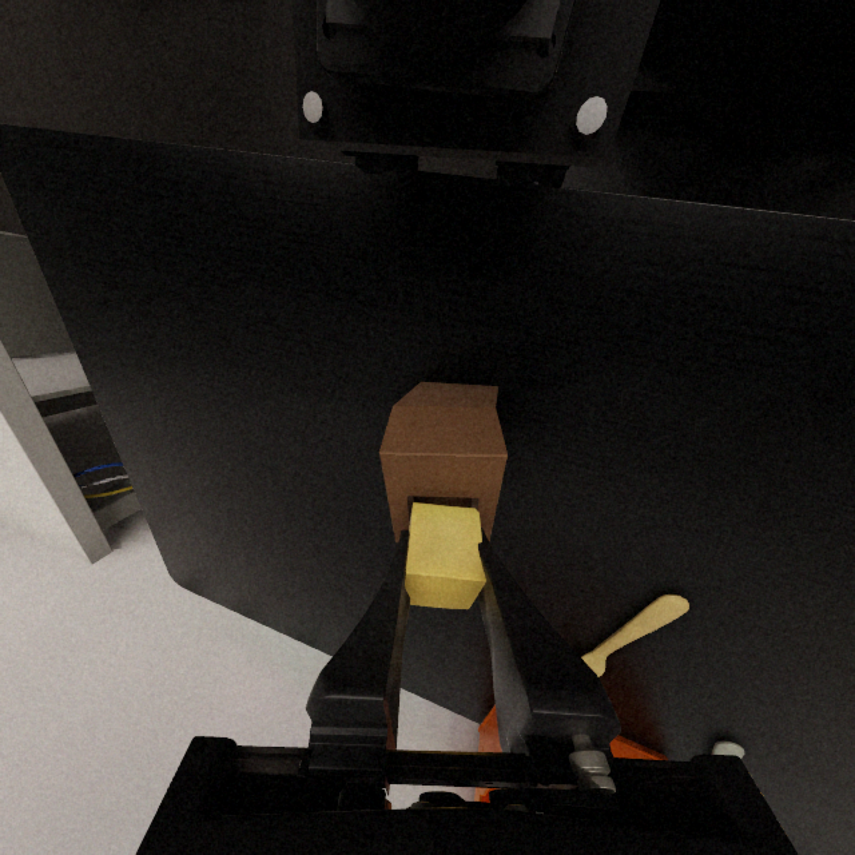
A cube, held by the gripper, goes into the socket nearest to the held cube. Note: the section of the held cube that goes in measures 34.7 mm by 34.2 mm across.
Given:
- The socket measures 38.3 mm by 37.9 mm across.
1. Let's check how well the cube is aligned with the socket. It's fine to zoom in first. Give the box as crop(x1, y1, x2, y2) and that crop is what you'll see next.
crop(350, 430, 540, 620)
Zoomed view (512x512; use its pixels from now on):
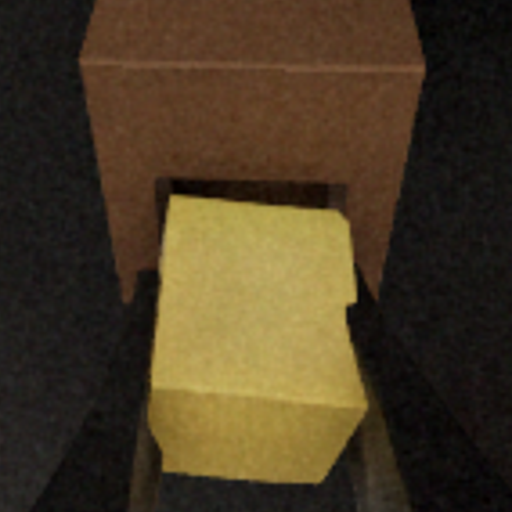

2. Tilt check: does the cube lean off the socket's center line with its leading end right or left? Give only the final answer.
left

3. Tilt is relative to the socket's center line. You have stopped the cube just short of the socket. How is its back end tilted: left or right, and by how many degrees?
Right, 2°

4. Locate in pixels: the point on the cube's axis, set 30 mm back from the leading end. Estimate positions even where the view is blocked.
[248, 408]

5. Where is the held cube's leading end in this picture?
[245, 251]

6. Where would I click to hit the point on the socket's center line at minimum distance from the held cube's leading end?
[248, 256]

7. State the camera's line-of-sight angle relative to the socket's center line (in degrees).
56 degrees

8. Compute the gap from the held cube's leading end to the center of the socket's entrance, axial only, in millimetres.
4.5 mm

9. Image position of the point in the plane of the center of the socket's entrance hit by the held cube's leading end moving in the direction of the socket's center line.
[246, 232]

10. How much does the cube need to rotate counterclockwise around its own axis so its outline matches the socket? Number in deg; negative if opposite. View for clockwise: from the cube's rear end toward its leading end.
8

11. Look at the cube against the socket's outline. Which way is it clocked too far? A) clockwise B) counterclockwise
A

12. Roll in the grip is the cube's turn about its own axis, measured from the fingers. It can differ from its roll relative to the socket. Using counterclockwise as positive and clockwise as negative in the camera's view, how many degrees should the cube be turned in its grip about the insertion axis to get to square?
+7°

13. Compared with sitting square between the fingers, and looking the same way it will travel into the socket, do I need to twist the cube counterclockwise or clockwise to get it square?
counterclockwise

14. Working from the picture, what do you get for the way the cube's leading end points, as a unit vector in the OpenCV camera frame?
[0.03, -0.62, 0.79]

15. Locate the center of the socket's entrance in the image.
[248, 237]

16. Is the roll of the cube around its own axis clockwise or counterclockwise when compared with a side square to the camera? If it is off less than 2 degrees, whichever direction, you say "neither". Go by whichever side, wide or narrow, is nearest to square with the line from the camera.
clockwise

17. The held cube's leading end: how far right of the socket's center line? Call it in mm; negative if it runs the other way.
-0.5
